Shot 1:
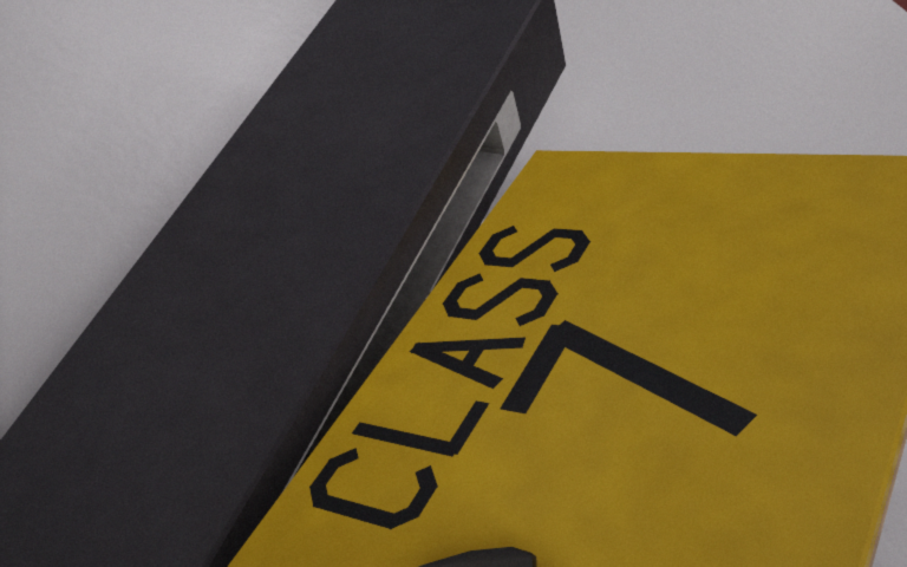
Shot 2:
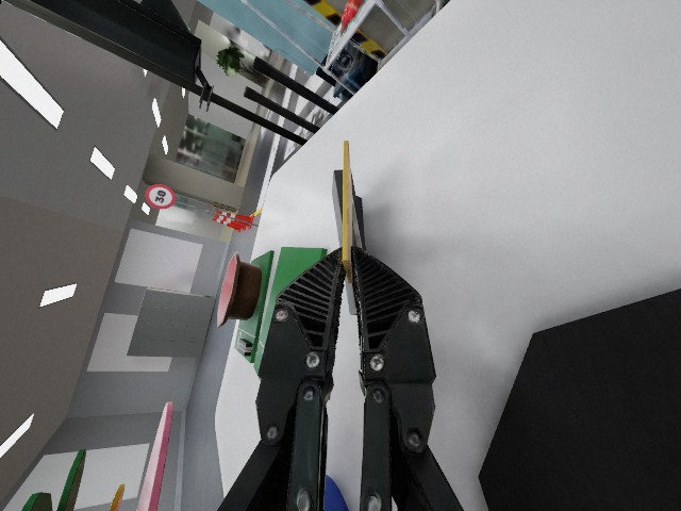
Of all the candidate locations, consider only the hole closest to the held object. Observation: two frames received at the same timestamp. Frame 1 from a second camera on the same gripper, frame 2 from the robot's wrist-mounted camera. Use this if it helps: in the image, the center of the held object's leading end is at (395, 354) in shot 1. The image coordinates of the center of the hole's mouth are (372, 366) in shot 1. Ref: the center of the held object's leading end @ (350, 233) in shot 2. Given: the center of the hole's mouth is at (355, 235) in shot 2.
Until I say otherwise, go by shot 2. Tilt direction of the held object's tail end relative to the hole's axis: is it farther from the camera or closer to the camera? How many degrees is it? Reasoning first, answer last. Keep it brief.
Leading end at (350, 233)
50 mm back along its center line: (345, 194)
If it were straight, that would be at (362, 191)
The difference has a component of 7.1 px closer to the camera
At about 1.58 px/mm, that's 7.1 / 1.58 = 4.5 mm
Its tail end leans asin(4.5 / 50) = 5° that way, so its leading end points farther from the camera
Answer: closer, 5°

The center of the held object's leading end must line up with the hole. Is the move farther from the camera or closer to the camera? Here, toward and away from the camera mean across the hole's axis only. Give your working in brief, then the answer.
Shot 2: leading end at (350, 233), hole at (355, 235)
Shot 1: leading end at (395, 354), hole at (372, 366)
Let g be the gap along the axis, d the offset away from shot 2's camera, and s the offset to the right in shot 2
s ≈ -3.9 mm
In shot 2 it looks 0.2 mm out along the axis: 0.46 g + 0.89 d + 0.02 s = 0.2
In shot 1 it looks 1.9 mm out along the axis: 0.88 g + 0.38 d + 0.3 s = 1.9
Solving: g = 4.3 mm, d = -1.9 mm
Answer: farther

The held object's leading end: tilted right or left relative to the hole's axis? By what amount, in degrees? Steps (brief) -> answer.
Leading end at (350, 233)
50 mm back along its center line: (345, 194)
If it were straight, that would be at (362, 191)
The difference has a component of 14.6 px left
At about 1.9 px/mm, that's 14.6 / 1.9 = 7.7 mm
Its tail end leans asin(7.7 / 50) = 9° that way, so its leading end points right
Answer: right, 9°

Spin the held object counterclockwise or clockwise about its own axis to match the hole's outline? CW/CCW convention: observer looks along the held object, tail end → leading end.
counterclockwise
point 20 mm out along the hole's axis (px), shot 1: (538, 409)
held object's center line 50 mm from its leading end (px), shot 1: (903, 436)
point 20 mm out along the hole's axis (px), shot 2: (359, 222)
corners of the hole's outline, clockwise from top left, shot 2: (343, 193), (351, 192), (368, 285), (359, 286)
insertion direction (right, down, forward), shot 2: [-0.09, 0.37, 0.93]
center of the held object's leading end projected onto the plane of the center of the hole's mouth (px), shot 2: (349, 236)
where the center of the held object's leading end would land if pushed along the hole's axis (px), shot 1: (360, 345)

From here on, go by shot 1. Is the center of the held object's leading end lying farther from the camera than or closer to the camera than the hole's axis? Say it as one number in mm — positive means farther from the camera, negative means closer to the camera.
-3.9
